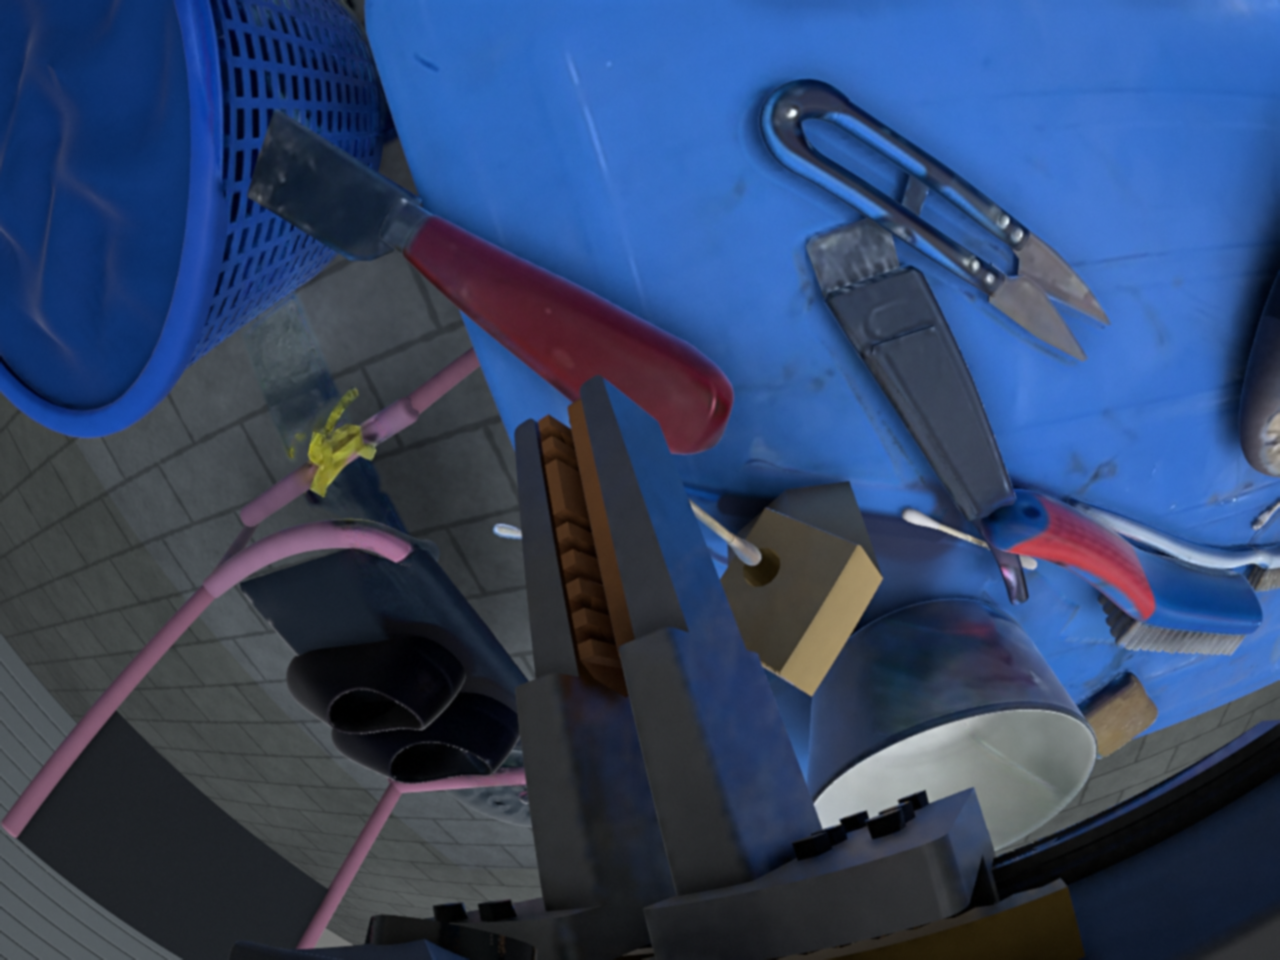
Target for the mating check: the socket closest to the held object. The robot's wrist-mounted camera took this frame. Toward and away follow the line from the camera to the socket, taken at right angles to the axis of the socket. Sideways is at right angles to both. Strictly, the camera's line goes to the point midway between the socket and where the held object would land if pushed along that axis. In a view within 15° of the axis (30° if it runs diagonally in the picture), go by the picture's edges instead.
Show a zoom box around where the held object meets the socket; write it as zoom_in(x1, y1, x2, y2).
zoom_in(640, 430, 800, 590)
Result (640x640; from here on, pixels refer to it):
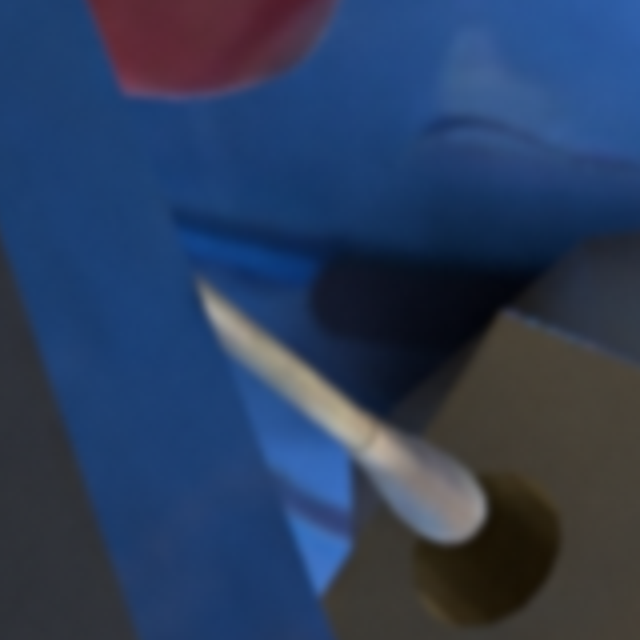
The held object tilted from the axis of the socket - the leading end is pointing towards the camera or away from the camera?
Away
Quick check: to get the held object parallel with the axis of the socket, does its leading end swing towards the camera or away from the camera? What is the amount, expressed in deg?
Towards, 8.1°
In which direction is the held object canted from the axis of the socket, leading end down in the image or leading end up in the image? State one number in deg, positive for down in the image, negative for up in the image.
-2.6
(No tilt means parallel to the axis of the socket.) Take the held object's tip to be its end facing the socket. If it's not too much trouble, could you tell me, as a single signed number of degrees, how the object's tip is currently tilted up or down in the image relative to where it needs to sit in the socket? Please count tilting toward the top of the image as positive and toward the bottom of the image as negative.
+2.6°
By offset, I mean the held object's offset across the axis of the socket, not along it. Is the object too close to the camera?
Yes.
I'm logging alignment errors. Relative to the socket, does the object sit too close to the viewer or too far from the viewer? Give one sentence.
It sits too close to the viewer.
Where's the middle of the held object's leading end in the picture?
(463, 517)
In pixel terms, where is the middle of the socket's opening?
(486, 548)
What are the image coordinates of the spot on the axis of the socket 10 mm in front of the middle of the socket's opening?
(413, 478)
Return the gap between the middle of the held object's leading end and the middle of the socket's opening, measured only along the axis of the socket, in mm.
7.0 mm
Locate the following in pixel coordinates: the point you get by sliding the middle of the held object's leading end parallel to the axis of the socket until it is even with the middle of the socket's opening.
(512, 565)
